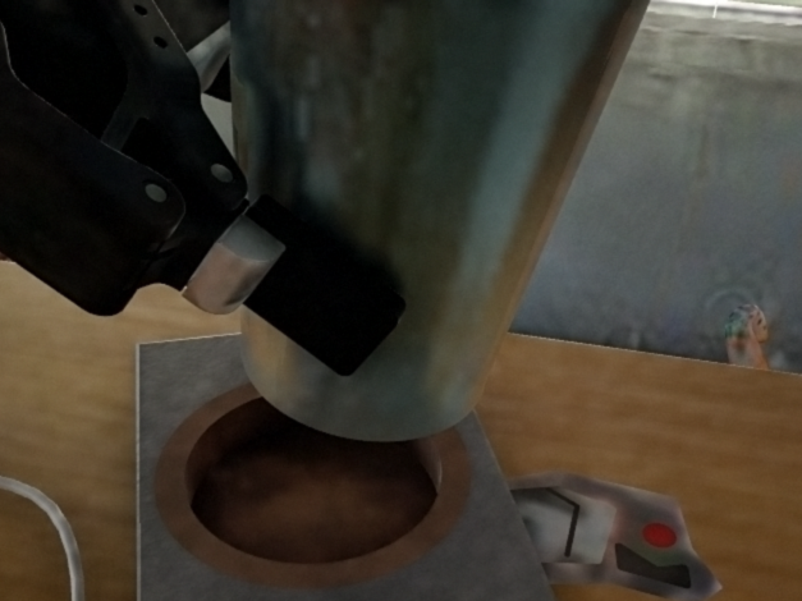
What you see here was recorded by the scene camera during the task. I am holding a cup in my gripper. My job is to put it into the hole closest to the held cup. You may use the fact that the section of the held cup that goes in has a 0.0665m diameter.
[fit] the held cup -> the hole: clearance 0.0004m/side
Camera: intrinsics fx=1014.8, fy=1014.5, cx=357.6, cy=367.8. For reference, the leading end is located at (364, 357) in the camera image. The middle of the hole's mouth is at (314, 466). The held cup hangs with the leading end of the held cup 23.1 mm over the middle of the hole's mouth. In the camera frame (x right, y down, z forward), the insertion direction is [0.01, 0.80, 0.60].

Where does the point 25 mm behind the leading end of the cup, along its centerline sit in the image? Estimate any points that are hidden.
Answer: (378, 278)
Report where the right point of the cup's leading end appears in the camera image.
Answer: (485, 369)
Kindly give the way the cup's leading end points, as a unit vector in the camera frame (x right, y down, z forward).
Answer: [-0.14, 0.77, 0.62]
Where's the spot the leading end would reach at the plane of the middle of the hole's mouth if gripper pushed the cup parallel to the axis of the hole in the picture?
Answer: (364, 425)
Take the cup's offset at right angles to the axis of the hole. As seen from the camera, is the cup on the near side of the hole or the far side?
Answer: far
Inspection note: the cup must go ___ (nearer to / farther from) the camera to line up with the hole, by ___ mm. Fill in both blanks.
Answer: Nearer to, 16.1 mm
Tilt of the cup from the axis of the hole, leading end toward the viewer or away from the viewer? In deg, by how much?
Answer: away, 2°
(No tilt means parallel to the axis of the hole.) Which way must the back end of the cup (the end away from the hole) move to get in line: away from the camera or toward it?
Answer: Away from the camera
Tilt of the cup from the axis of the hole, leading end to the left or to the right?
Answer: left
